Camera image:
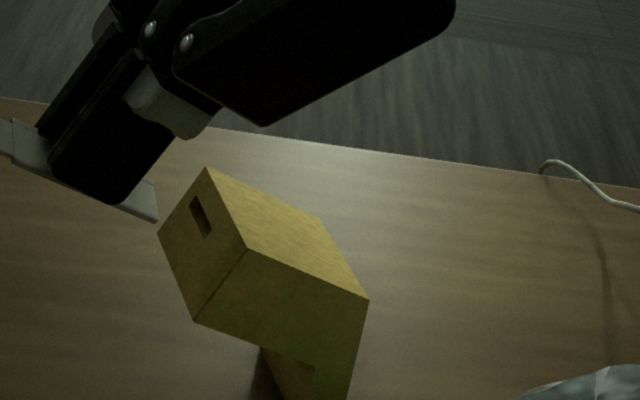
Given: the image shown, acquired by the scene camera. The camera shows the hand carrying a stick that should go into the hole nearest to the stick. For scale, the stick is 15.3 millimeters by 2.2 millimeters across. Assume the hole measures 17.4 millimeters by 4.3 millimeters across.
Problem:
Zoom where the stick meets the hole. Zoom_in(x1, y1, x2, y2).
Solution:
zoom_in(0, 50, 290, 340)
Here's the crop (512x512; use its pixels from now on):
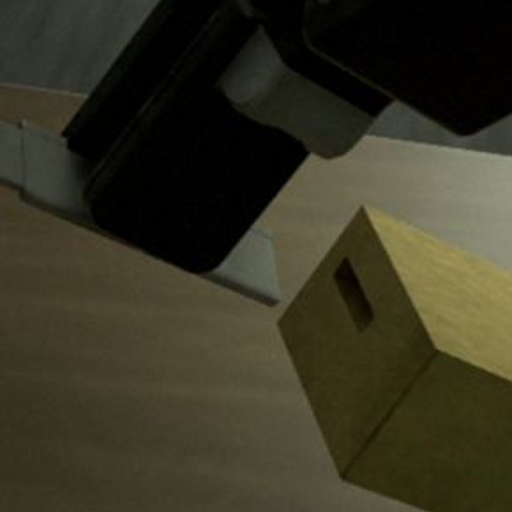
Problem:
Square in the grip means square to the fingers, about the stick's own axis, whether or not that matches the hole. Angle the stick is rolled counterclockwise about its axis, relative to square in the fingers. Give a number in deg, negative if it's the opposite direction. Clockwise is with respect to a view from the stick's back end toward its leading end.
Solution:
-15
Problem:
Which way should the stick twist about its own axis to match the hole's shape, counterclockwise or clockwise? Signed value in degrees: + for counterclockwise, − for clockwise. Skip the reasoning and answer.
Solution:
13
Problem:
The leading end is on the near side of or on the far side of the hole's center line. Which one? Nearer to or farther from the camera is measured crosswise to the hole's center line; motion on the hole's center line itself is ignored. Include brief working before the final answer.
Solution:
Leading end at (273, 270), hole at (353, 294)
Gap along the axis ≈ 17.1 mm
Pushed straight in, it lands at (361, 308)
Its miss has a component of 13.2 px to the near side
Scale that way ≈ 3.23 px/mm
Offset = 13.2 / 3.23 = 4.1 mm
=> Near side
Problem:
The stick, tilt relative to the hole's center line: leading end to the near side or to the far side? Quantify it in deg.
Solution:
1° to the far side
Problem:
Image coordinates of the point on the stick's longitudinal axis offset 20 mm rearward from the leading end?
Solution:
(163, 222)
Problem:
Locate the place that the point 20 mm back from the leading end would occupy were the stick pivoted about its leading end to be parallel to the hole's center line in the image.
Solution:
(162, 222)
